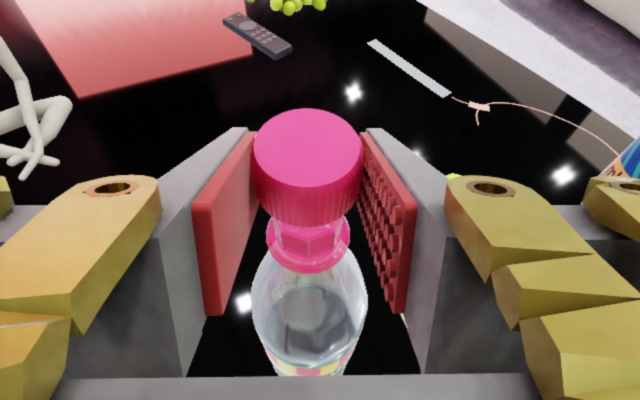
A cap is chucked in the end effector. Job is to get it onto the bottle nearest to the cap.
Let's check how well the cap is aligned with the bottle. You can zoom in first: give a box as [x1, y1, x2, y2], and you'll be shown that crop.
[190, 110, 410, 330]
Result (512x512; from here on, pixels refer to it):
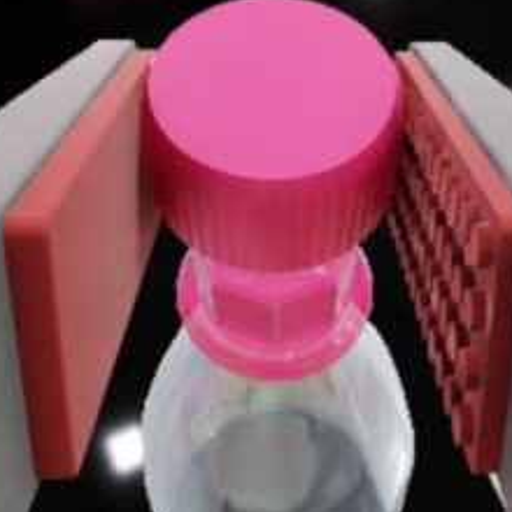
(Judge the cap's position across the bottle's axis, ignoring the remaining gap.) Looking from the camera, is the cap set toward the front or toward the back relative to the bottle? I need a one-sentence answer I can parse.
It is set toward the front.
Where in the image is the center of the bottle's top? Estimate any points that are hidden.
[274, 231]
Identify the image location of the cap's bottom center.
[272, 168]
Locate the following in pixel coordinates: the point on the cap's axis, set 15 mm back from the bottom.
[272, 86]
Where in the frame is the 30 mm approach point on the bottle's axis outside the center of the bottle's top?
[271, 91]
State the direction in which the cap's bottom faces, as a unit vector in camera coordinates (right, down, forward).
[-0.03, 0.57, 0.82]
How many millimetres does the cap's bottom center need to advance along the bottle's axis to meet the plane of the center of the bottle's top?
20 mm
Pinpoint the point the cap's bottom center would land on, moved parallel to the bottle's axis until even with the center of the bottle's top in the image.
[274, 252]
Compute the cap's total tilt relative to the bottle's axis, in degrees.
0.6°
